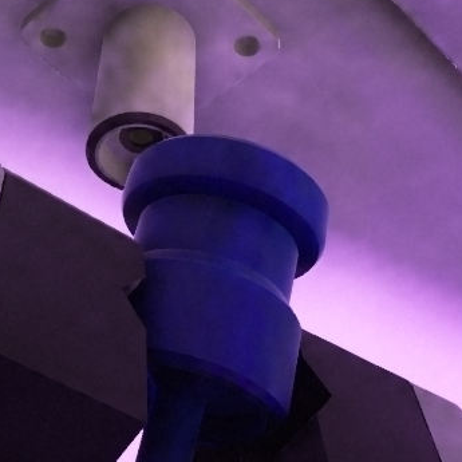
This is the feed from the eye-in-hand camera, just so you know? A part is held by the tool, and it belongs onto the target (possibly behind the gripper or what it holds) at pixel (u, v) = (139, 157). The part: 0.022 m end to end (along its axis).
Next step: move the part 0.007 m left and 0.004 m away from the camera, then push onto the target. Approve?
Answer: No. Tilt the part's tail end 11.8 deg right and 12.1 deg towards the camera, pivoting on its leading end. Then make that move, and slide it straight on.
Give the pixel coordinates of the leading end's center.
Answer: [229, 192]
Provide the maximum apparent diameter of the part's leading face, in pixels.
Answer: 203 px
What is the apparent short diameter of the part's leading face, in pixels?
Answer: 110 px
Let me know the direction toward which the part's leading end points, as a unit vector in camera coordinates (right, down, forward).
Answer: [0.23, -0.72, 0.65]
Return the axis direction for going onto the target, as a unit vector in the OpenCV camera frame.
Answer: [0.02, -0.59, 0.81]
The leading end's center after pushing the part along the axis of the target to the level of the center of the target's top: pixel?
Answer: [227, 117]
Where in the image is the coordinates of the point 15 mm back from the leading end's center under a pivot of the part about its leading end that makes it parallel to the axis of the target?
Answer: [232, 389]
